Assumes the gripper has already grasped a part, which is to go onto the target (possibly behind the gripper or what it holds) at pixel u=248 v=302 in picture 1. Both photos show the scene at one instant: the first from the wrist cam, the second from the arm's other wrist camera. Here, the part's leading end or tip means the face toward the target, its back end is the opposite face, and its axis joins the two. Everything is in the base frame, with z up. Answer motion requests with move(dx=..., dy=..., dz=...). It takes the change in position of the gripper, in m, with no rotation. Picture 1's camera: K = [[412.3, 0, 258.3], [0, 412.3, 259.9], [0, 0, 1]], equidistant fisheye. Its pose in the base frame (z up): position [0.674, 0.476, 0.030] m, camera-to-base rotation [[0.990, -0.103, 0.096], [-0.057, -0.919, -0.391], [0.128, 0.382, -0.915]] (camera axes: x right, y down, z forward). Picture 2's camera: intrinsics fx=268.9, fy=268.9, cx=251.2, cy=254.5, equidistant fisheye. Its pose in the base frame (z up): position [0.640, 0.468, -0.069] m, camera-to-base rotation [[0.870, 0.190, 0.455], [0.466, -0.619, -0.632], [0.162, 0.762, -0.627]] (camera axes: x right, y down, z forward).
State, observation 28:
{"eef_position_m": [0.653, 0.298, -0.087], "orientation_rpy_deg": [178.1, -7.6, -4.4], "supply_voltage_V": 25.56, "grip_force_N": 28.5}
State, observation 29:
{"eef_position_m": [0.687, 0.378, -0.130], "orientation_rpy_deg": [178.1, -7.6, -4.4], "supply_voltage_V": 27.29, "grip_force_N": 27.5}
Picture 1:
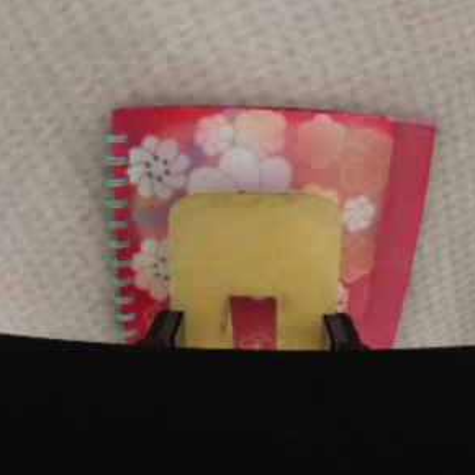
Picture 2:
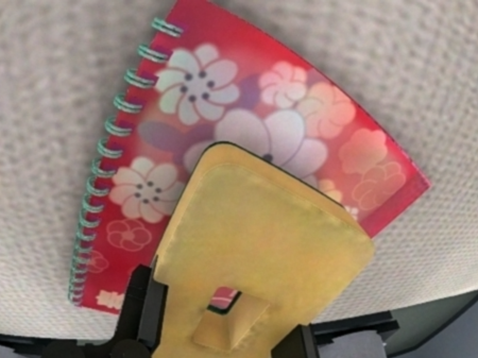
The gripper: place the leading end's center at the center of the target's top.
move(dx=-0.001, dy=-0.011, dz=-0.026)
